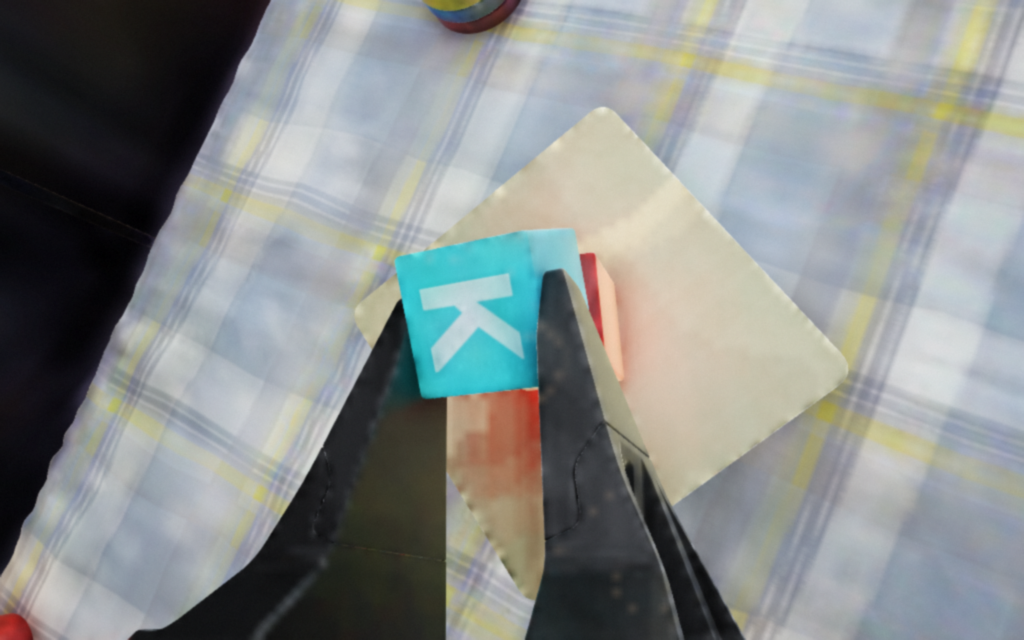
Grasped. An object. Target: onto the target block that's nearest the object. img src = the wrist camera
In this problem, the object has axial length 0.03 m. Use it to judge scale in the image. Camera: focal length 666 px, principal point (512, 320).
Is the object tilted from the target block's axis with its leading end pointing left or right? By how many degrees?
6° right
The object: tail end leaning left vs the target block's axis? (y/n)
Yes
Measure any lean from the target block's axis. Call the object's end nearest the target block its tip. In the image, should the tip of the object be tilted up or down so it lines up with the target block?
down
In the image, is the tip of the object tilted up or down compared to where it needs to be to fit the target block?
up
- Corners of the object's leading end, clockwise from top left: (461, 250), (575, 226), (598, 355), (484, 368)
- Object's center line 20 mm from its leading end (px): (492, 312)
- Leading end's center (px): (527, 301)
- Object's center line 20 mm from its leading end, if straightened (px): (500, 278)
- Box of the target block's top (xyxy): [483, 249, 606, 379]
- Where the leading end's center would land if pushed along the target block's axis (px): (543, 313)
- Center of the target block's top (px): (542, 315)
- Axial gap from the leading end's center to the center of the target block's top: 13.9 mm
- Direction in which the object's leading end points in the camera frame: [0.38, -0.14, 0.91]
